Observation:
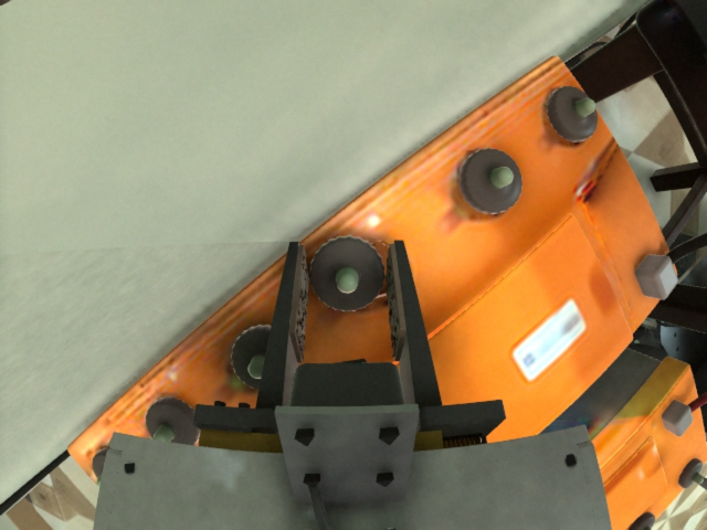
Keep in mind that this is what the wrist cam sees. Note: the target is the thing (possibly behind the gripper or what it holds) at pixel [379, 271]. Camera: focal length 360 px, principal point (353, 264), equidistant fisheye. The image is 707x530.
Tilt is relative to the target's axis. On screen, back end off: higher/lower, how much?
Lower, 7.0°

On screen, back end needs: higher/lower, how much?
Higher, 7.0°

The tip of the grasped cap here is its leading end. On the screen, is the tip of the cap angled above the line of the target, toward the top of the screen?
Yes

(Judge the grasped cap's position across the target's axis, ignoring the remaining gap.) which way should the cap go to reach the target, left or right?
right

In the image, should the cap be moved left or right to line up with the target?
Right

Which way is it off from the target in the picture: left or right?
Left
